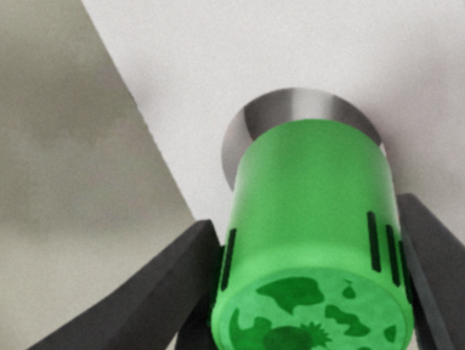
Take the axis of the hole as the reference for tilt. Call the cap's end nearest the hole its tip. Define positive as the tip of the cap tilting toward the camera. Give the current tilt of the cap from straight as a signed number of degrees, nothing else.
3.7

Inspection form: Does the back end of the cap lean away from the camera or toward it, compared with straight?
The back end leans 3.7° away from the camera.

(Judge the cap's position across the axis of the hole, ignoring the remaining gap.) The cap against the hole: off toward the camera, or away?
away

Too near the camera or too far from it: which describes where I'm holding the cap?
Too far from it.

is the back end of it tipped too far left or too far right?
right

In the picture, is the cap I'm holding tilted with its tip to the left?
Yes

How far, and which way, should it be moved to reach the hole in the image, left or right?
3.6 mm left
